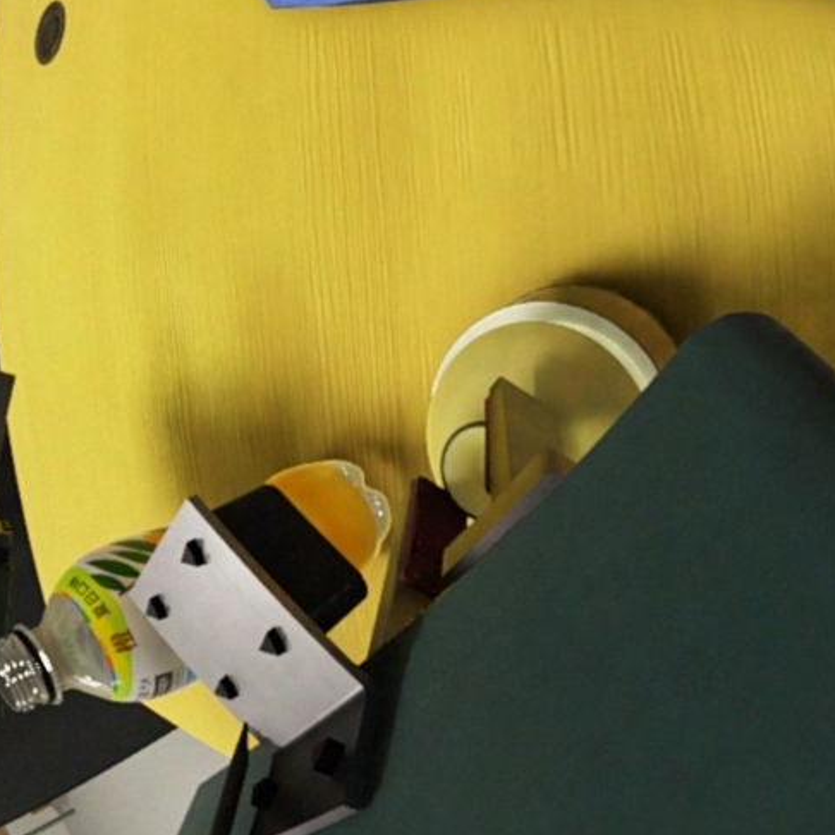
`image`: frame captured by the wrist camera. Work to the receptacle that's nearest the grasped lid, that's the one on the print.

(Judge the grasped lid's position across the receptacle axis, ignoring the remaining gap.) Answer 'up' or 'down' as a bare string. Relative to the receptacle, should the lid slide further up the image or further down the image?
down

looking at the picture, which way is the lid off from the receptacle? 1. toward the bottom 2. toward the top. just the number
2
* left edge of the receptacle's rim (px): (433, 415)
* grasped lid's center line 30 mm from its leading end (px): (486, 473)

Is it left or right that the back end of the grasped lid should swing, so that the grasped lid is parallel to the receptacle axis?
right
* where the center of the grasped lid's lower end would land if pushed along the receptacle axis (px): (562, 422)
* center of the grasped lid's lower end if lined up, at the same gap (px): (514, 457)

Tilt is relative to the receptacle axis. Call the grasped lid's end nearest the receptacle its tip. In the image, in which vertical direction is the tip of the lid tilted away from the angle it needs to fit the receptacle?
Down

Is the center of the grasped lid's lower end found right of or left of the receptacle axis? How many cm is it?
right, 0.6 cm
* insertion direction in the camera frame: [0.56, -0.08, 0.83]
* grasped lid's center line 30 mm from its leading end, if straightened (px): (493, 480)
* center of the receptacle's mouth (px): (544, 433)
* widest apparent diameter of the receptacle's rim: 248 px
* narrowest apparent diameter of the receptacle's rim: 228 px
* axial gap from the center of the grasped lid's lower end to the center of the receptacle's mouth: 2.7 cm
